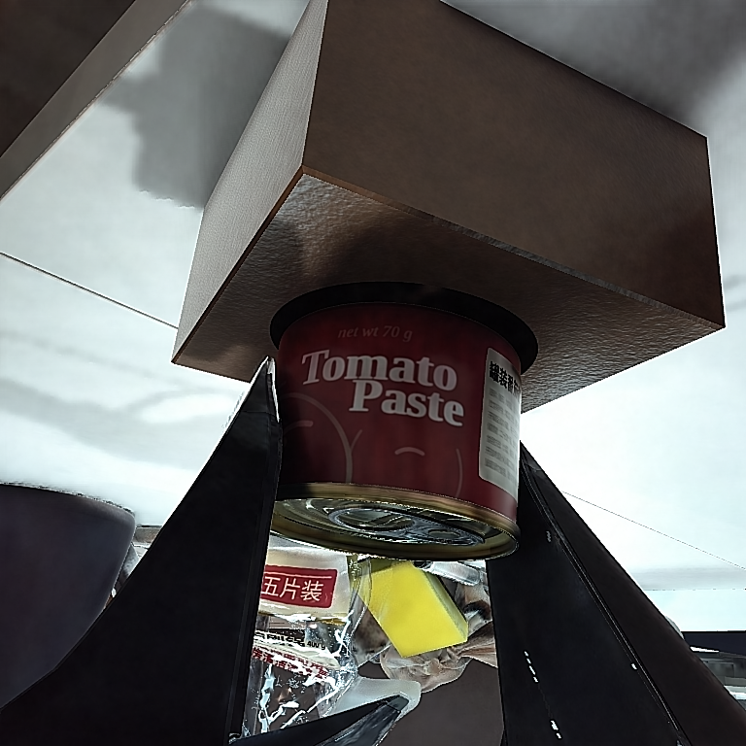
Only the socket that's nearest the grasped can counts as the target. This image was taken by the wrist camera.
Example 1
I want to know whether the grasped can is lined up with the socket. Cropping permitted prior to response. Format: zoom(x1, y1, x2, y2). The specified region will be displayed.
zoom(150, 160, 600, 610)
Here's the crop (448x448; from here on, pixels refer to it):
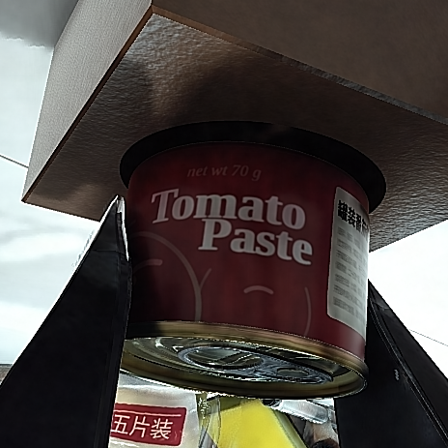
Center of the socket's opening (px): (251, 187)
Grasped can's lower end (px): (248, 197)
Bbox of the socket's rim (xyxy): [119, 121, 385, 235]
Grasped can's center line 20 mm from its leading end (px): (238, 284)
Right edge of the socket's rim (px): (383, 199)
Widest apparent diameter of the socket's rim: 267 px
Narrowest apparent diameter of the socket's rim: 113 px
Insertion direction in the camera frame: [0.09, -0.92, 0.38]
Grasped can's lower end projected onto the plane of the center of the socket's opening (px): (248, 194)

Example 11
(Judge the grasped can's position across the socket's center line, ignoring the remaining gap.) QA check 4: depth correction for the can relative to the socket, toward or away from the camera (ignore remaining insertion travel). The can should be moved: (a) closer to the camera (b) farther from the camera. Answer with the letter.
a

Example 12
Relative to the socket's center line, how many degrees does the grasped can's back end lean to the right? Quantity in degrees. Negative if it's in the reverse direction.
-1

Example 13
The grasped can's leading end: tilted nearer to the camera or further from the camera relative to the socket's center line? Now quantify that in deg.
1° further

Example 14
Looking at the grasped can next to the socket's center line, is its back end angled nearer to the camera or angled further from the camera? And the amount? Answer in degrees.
1° nearer
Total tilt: 1°
